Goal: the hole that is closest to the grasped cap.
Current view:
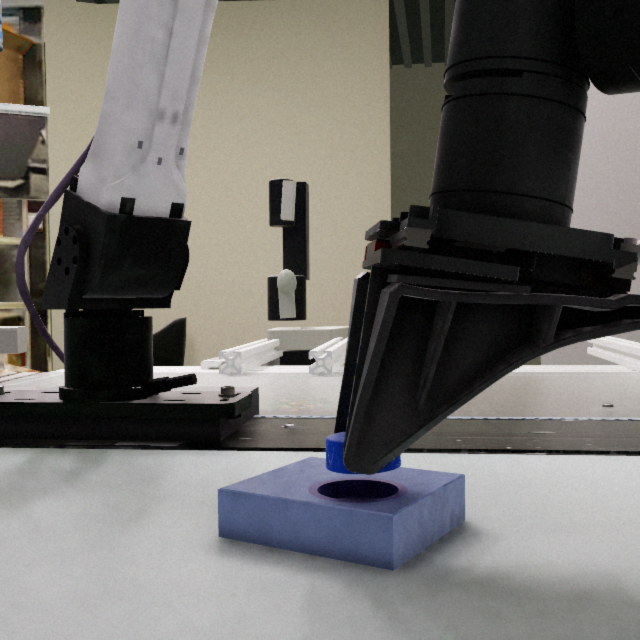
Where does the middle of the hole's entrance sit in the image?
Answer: (357, 489)
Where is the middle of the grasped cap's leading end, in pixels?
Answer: (363, 465)
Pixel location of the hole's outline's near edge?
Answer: (357, 500)
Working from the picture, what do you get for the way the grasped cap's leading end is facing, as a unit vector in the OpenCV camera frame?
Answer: [0.05, 1.00, 0.02]
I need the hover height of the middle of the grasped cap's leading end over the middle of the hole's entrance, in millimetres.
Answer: 9.6 mm
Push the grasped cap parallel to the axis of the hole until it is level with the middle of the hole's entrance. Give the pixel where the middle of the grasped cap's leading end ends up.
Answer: (363, 489)
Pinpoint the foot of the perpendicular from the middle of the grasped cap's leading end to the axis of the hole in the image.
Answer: (357, 465)
